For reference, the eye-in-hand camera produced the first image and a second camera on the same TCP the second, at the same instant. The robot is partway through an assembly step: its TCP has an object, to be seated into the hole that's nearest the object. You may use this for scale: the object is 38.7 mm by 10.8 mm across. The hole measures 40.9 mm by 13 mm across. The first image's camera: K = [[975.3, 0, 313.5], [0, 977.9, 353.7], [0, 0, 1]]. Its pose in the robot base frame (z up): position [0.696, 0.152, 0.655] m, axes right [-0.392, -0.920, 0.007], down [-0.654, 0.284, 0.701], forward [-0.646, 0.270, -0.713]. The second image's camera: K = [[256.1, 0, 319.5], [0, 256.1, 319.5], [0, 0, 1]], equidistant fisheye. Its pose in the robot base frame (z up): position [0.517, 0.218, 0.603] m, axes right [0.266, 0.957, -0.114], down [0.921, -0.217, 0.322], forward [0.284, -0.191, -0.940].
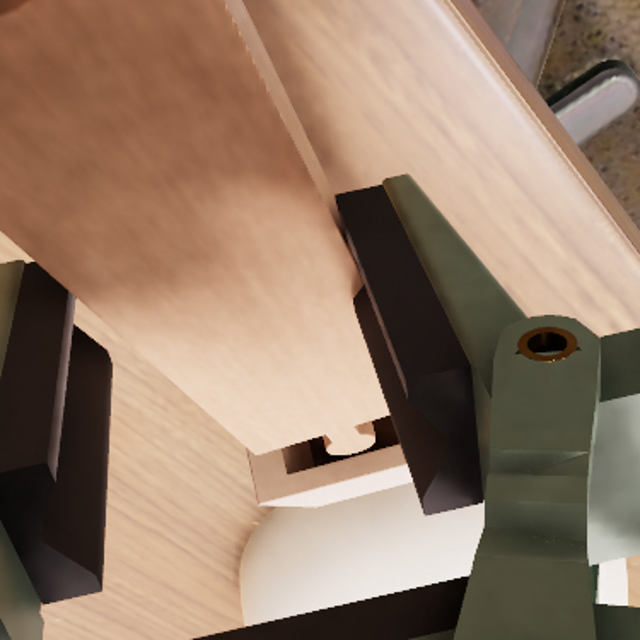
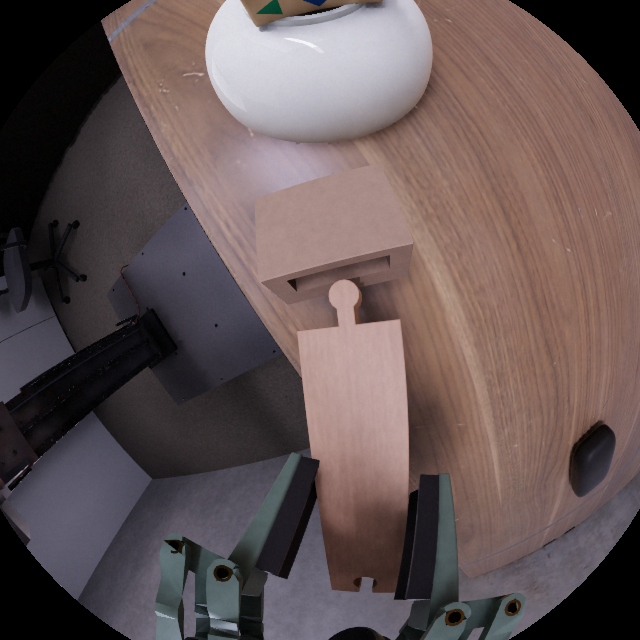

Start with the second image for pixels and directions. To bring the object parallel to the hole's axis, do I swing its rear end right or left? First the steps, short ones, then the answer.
Leading end at (344,282)
50 mm back along its center line: (357,409)
If it were straight, that would be at (369,413)
The difference has a component of 11.9 px left
At about 2.7 px/mm, that's 11.9 / 2.7 = 4.4 mm
Its rear end leans asin(4.4 / 50) = 5° that way, so its leading end points right
Answer: right

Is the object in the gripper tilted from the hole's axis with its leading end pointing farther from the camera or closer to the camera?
closer

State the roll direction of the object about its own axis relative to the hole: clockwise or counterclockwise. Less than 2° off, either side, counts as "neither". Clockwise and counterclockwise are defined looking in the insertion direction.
counterclockwise

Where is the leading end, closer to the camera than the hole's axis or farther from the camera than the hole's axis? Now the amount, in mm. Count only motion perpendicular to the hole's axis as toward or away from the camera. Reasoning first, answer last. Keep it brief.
The second image: leading end at (344,282), hole at (340,274)
The first image: leading end at (351,431), hole at (359,426)
Let g be the gap along the axis, d the offset away from the second image's camera, and s the offset to the right in the second image
s ≈ 0.9 mm
In the second image it looks 3.3 mm out along the axis: 0.9 g + 0.43 d = 3.3
In the first image it looks 1.6 mm across the axis (down is positive): -0.89 d + 0.47 s = 1.6
Solving: g = 4.3 mm, d = -1.3 mm
Answer: closer, 1.3 mm

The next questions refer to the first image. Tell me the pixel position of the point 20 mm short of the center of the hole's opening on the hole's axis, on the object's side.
(334,418)

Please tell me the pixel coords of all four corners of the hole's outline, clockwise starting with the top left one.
(275,423), (434,376), (449,430), (287,475)

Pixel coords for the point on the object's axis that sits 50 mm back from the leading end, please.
(290,351)

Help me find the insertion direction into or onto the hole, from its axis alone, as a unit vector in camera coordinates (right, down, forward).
[0.32, 0.16, 0.93]

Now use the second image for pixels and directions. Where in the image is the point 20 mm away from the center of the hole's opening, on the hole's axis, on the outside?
(350,321)

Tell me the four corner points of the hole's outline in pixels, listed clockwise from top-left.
(286,280), (390,255), (389,269), (297,292)

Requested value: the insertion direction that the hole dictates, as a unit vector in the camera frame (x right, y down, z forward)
[-0.16, -0.95, 0.28]

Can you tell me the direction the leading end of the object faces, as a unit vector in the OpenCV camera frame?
[-0.10, -0.99, 0.07]

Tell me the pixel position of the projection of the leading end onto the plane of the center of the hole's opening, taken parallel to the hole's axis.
(342,272)

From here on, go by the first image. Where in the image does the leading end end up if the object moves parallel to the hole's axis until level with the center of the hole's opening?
(356,433)

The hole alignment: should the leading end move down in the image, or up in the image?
up
